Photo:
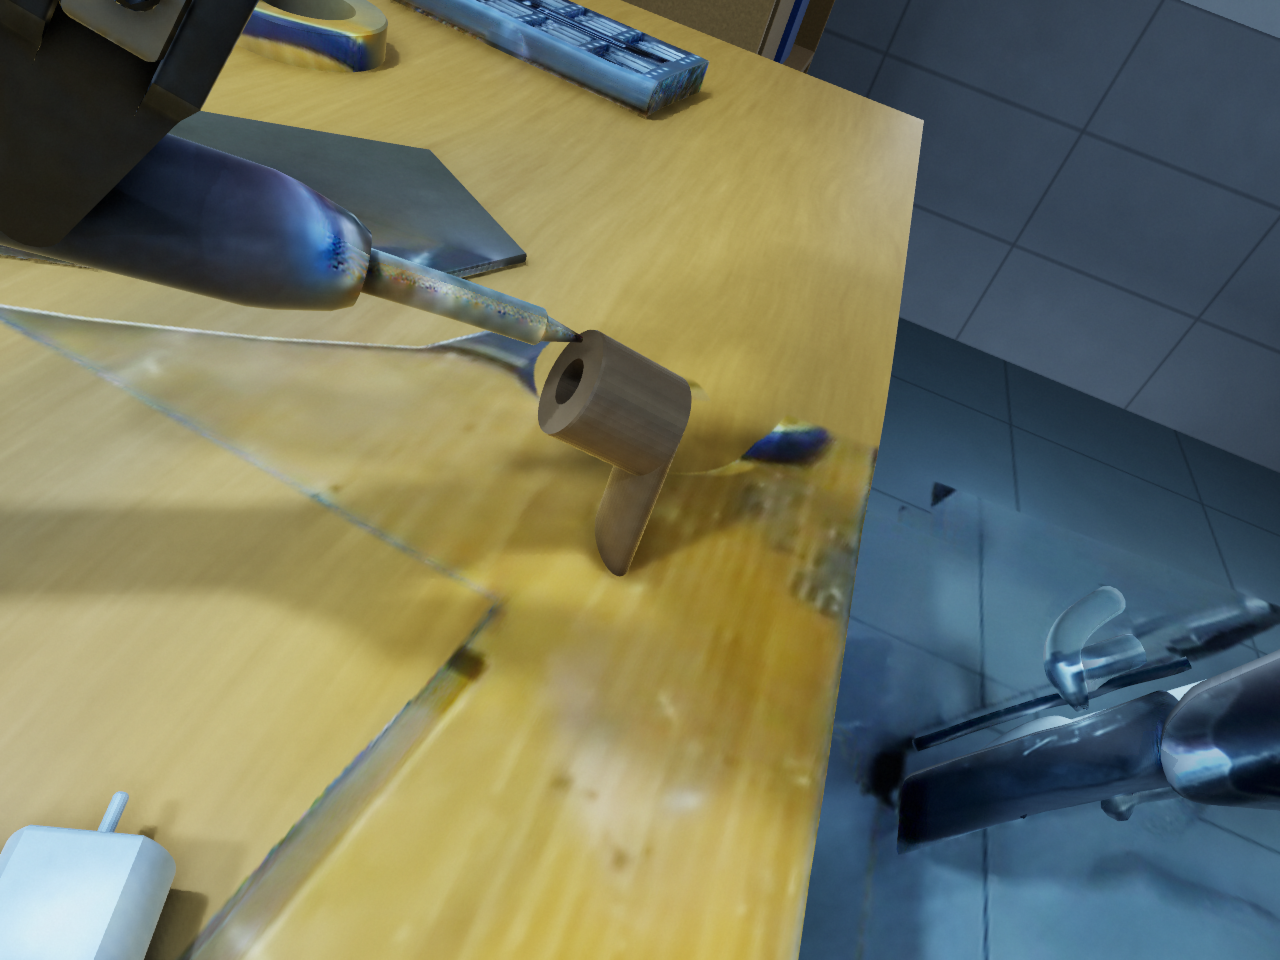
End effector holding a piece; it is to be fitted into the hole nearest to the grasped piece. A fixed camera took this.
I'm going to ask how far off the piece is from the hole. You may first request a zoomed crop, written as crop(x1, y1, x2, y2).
crop(400, 220, 670, 490)
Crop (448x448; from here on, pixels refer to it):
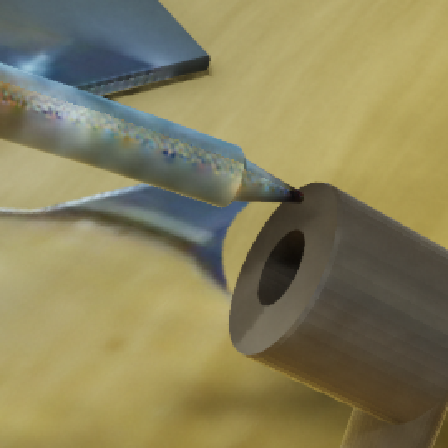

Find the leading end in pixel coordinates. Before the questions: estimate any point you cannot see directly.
[303, 198]

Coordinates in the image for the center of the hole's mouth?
[281, 267]

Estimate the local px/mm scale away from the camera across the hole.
3.6

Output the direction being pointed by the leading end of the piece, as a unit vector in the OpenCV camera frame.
[0.85, 0.17, 0.50]

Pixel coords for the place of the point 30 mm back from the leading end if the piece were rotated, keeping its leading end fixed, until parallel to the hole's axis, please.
[57, 65]

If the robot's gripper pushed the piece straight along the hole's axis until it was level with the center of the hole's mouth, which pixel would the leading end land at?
[321, 208]

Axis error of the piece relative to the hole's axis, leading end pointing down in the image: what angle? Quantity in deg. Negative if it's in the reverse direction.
-12

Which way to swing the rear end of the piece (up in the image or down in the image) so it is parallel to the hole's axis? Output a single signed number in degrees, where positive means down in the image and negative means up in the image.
-12

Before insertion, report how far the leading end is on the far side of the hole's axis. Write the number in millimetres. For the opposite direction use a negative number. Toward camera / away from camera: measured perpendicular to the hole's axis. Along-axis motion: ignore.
-2

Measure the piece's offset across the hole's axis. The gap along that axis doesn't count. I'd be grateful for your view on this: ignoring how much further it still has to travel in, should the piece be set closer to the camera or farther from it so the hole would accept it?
farther

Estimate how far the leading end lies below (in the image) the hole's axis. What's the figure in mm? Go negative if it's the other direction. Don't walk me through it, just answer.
-8

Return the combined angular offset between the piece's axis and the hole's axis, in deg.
12°
